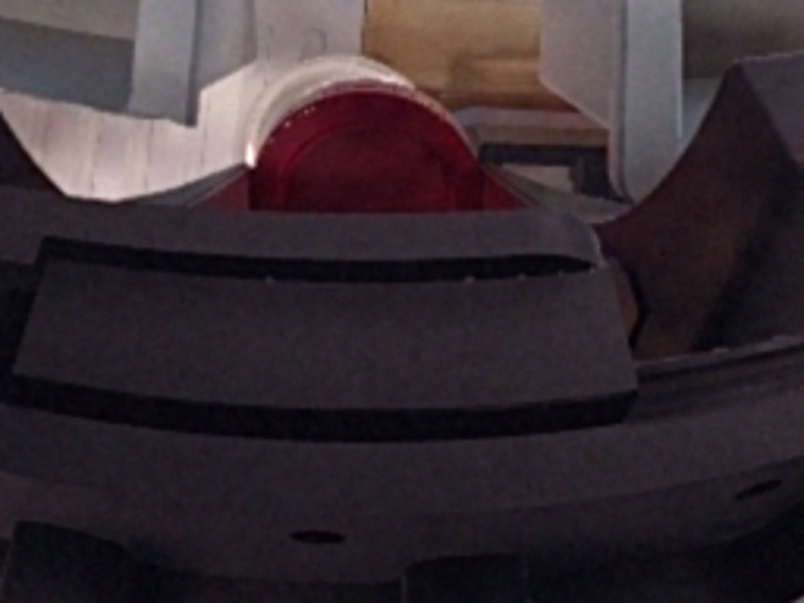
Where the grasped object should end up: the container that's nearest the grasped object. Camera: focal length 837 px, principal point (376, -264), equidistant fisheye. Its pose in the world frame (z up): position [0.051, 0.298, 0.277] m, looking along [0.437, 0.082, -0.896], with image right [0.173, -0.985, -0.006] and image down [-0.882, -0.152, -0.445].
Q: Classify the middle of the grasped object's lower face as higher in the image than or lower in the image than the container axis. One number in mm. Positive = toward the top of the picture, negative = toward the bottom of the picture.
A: -6

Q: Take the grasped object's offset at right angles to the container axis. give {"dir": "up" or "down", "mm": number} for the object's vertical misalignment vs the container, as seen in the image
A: {"dir": "down", "mm": 6}

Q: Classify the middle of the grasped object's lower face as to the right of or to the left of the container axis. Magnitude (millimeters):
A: 7 mm right

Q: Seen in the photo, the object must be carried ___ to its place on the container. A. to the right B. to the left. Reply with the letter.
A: B

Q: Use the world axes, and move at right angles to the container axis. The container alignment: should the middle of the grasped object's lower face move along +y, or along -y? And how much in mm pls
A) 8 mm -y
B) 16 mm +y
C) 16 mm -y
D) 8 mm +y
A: D

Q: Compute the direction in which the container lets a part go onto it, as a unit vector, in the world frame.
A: [0.00, 0.00, -1.00]

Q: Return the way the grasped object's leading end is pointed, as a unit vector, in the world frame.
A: [0.16, 0.04, -0.99]

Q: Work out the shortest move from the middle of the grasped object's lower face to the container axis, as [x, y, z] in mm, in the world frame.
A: [5.2, 7.8, 0.0]

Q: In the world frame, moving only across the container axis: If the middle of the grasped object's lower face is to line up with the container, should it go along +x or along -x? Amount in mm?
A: 5 mm +x

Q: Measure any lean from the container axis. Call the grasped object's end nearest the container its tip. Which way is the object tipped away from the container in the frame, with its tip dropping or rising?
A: rising
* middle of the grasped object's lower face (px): (366, 184)
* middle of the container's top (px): (333, 152)
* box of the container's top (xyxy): [245, 66, 424, 238]
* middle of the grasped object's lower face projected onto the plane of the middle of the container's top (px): (366, 183)
